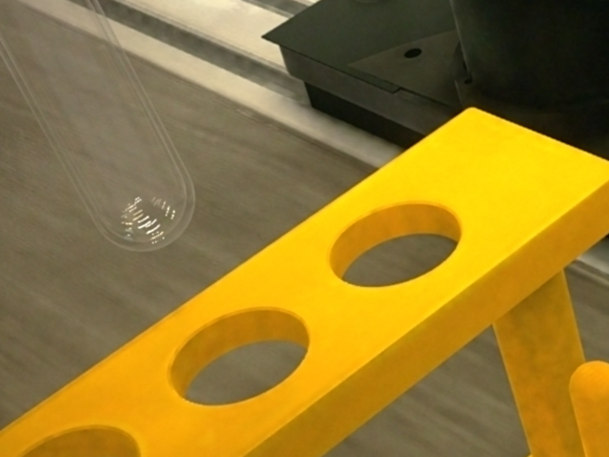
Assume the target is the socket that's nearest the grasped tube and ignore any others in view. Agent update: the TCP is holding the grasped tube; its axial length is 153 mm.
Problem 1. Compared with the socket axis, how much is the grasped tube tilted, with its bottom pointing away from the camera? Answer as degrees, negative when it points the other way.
-10
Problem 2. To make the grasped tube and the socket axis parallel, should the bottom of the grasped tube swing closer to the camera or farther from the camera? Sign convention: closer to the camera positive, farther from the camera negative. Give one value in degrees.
-10
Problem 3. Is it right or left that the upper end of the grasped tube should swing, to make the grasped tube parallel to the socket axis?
Right
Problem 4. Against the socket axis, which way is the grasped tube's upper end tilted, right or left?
Left
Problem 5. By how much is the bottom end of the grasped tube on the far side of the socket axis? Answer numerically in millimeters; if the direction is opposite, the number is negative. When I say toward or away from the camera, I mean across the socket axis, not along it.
-1
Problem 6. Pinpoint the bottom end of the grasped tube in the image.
[165, 241]
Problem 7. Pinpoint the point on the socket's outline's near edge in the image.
[255, 395]
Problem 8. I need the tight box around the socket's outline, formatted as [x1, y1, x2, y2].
[169, 308, 308, 404]
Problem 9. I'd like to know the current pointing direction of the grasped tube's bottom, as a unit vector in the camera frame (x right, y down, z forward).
[0.37, 0.84, 0.39]
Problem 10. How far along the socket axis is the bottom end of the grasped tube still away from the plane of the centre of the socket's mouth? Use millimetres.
24 mm
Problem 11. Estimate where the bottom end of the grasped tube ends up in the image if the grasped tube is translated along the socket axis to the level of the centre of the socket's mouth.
[215, 369]
